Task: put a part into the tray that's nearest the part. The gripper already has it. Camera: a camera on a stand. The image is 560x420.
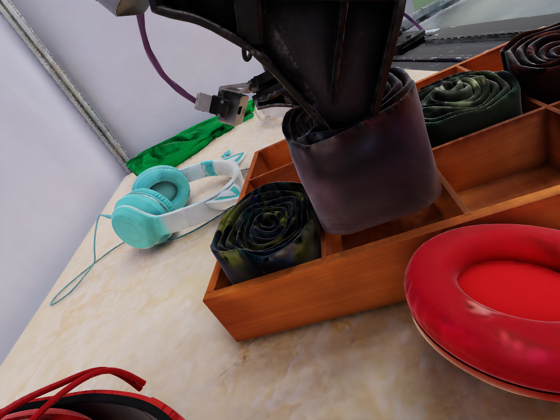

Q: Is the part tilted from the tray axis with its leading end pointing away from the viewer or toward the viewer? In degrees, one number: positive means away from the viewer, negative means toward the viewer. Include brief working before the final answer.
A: If it were straight, the part would be seen about 58° from end-on
It's seen about 59° from end-on
Its rear end leans 59 - 58 = 1° away from the viewer, so its leading end points toward the viewer
So: -1
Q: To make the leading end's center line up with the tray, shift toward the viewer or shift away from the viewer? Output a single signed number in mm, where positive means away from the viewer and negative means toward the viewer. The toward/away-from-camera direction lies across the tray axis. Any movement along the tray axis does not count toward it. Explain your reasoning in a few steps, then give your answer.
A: Leading end at (373, 193), tray at (378, 200)
Gap along the axis ≈ 2.0 mm
Pushed straight in, it lands at (374, 195)
Its miss has a component of 6.2 px away from the viewer
Scale that way ≈ 0.77 px/mm
Offset = 6.2 / 0.77 = 8.1 mm
So: -8.1
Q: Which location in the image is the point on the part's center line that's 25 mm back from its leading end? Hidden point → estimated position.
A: (362, 163)
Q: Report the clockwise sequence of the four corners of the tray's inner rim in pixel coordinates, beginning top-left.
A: (321, 191), (421, 154), (464, 213), (326, 256)
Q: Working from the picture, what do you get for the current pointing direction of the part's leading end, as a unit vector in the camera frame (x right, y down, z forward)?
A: [0.45, 0.77, 0.45]
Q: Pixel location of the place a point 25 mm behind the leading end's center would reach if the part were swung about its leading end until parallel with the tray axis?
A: (362, 163)
